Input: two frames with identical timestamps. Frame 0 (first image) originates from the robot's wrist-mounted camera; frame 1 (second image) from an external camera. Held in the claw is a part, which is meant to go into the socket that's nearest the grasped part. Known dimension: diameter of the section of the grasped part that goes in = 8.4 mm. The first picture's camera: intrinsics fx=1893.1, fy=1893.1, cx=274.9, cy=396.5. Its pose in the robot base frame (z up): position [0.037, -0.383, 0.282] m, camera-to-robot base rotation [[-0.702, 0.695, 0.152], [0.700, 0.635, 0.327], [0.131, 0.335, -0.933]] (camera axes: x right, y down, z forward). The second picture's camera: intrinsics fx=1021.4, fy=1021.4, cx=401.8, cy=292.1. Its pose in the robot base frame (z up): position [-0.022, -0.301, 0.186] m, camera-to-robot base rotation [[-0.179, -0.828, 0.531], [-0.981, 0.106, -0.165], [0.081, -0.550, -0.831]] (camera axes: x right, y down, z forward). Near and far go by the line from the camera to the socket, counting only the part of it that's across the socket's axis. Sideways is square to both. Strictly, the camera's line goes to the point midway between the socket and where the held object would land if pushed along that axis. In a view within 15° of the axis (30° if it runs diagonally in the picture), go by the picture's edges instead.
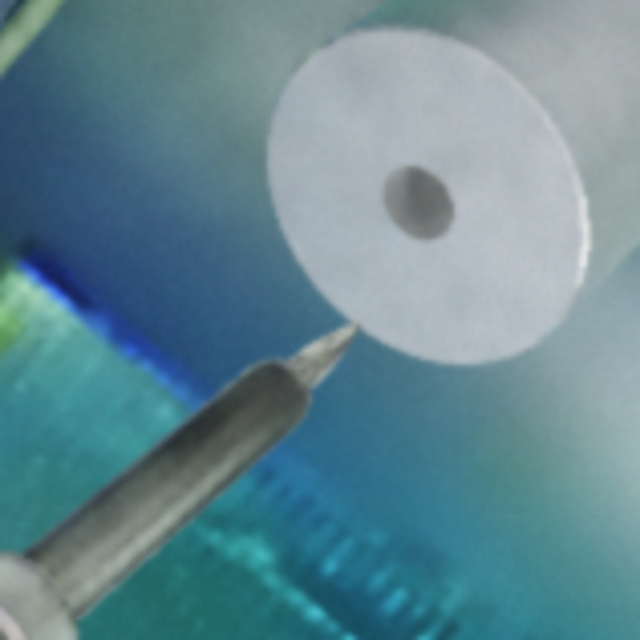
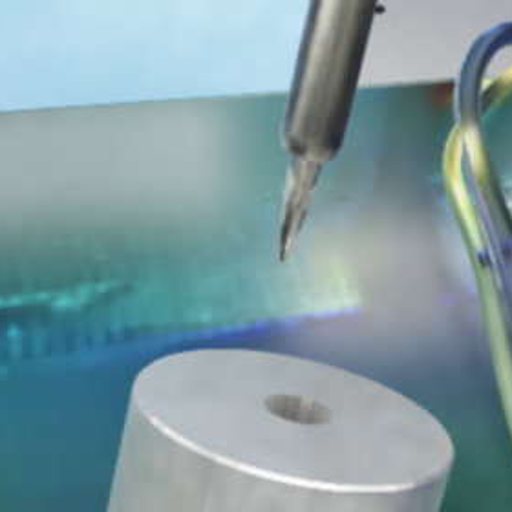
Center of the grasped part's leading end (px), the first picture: (357, 325)
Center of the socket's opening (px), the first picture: (418, 203)
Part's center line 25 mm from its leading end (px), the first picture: (233, 430)
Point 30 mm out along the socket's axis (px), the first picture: (286, 310)
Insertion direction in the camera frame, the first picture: [0.55, -0.47, 0.69]
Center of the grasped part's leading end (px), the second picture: (282, 260)
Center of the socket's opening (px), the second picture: (298, 409)
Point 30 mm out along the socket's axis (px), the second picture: (349, 205)
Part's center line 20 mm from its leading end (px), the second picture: (316, 116)
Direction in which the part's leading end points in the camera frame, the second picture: [-0.25, 0.95, 0.20]
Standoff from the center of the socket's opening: 20 mm
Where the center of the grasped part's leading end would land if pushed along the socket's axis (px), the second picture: (250, 398)
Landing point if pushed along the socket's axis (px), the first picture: (441, 253)
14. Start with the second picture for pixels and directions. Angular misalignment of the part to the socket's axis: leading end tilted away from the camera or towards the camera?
Towards
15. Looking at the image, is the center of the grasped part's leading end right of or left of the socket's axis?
Left
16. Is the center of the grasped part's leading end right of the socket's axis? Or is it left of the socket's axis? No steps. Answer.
Left
